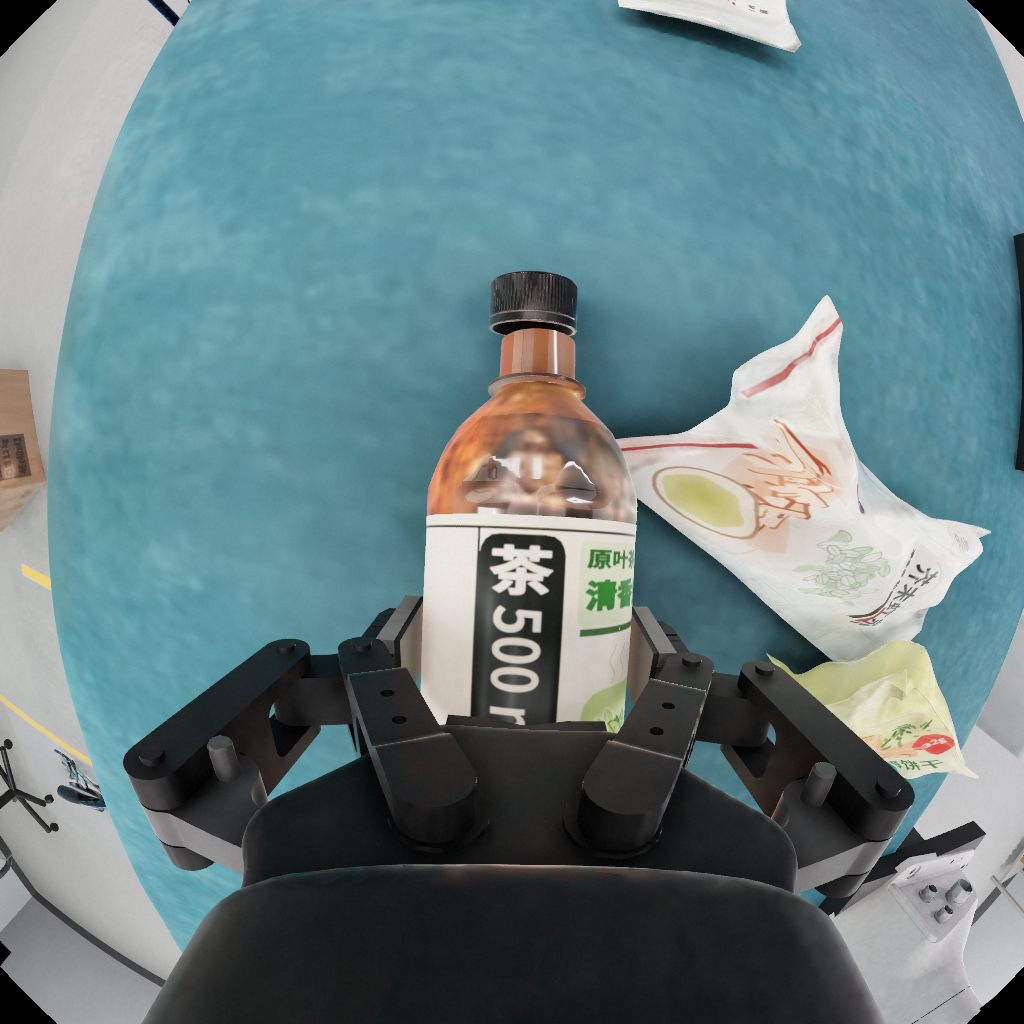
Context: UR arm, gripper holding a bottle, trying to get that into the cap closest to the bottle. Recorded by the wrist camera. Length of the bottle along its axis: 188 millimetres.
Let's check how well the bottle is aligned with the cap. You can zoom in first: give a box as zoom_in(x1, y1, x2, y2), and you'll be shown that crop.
zoom_in(380, 210, 760, 590)
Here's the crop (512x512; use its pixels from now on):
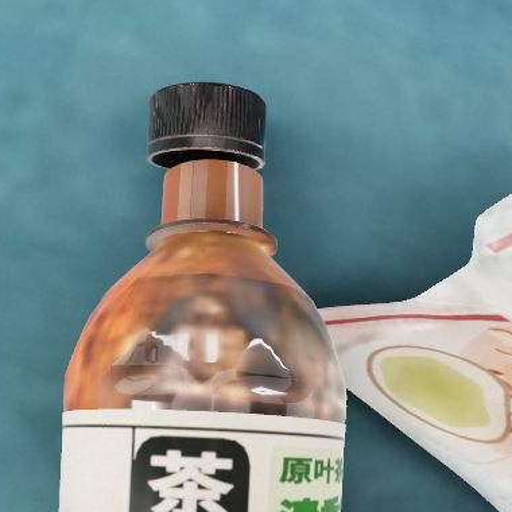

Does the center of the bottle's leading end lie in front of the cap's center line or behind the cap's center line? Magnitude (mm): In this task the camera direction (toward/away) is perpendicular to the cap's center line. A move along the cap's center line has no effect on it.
0.5 mm behind

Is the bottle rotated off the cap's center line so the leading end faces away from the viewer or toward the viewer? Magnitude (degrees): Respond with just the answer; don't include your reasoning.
14° away

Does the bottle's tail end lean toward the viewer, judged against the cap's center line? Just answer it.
yes

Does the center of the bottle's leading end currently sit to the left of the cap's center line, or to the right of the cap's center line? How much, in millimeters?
2.2 mm right

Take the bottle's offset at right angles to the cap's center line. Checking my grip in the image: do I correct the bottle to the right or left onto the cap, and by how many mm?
Left, 2.2 mm

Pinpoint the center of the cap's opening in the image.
(205, 162)

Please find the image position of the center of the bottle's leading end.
(213, 181)

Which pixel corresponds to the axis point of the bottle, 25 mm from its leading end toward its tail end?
(210, 274)

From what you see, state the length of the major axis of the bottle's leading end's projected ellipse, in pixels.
99

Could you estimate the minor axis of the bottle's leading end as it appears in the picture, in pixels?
41

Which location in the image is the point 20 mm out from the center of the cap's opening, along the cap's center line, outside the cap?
(202, 239)

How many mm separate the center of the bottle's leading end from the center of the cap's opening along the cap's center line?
4.8 mm

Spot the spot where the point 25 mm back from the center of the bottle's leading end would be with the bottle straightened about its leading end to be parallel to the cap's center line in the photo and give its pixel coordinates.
(209, 278)

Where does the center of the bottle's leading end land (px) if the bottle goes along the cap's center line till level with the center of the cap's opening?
(214, 162)
